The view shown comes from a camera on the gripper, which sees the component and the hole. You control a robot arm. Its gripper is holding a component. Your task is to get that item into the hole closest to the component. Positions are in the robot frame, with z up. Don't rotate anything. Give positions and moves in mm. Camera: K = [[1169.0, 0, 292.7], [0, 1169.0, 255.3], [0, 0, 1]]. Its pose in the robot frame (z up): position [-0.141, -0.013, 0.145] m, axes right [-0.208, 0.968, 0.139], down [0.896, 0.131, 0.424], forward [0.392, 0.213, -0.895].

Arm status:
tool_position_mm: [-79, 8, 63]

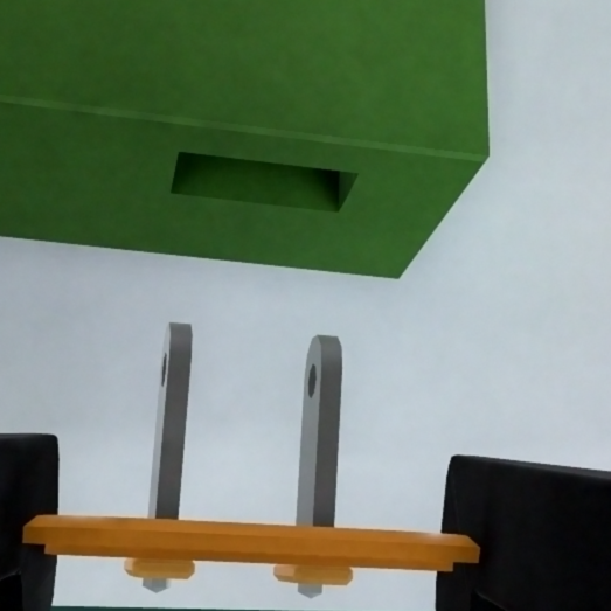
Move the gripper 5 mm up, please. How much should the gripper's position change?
[0, 0, 5]
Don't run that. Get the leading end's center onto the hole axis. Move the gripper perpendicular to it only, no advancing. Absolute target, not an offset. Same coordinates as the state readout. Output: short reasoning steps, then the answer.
Now at [-79, 8, 63]
Move by [7, 2, -7]
x: -79 + 7 = -72
y: 8 + 2 = 10
z: 63 - 7 = 56
Answer: [-72, 10, 56]
